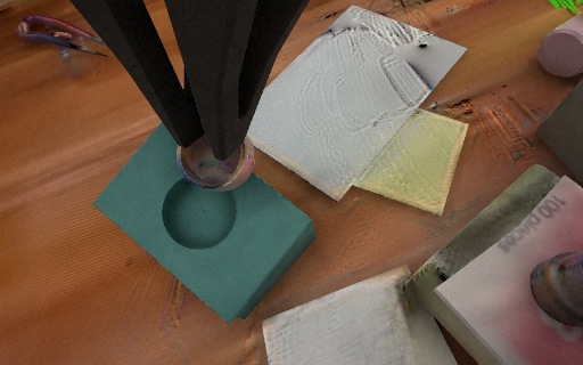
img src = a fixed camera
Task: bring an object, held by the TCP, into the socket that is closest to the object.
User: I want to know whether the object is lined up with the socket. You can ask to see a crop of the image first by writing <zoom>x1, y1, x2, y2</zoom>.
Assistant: <zoom>70, 10, 390, 330</zoom>
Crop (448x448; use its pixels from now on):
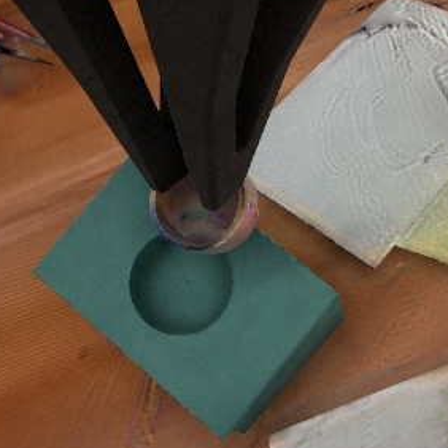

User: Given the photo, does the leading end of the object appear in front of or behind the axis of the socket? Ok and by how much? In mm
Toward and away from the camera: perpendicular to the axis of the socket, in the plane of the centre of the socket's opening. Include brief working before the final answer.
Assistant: Leading end at x=214, y=207, socket at x=180, y=281
Gap along the axis ≈ 9.0 mm
Pushed straight in, it lands at x=222, y=212
Its miss has a component of 14.7 px toward the viewer
Scale that way ≈ 3.21 px/mm
Offset = 14.7 / 3.21 = 4.6 mm
=> 4.6 mm in front

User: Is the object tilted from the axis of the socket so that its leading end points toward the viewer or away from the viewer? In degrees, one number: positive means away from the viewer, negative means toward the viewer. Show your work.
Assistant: Leading end at x=214, y=207
10 mm back along its center line: x=200, y=201
If it were straight, that would be at x=205, y=200
The difference has a component of 4.5 px away from the viewer
At about 3.66 px/mm, that's 4.5 / 3.66 = 1.2 mm
Its back end leans asin(1.2 / 10) = 7° that way, so its leading end points toward the viewer
=> -7

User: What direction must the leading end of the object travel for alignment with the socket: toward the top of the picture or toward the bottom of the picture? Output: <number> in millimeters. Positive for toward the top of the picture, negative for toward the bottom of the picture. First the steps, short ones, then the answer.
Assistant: Leading end at x=214, y=207, socket at x=180, y=281
Gap along the axis ≈ 9.0 mm
Pushed straight in, it lands at x=222, y=212
Its miss has a component of 79.1 px toward the top of the picture
Scale that way ≈ 3.3 px/mm
Offset = 79.1 / 3.3 = 24.0 mm
=> -24.0
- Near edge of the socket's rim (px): x=229, y=299
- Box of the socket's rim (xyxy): [129, 229, 232, 335]
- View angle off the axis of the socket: 18°
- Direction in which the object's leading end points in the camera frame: [0.19, 0.08, 0.98]
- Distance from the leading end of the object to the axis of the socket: 24.4 mm
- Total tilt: 8°
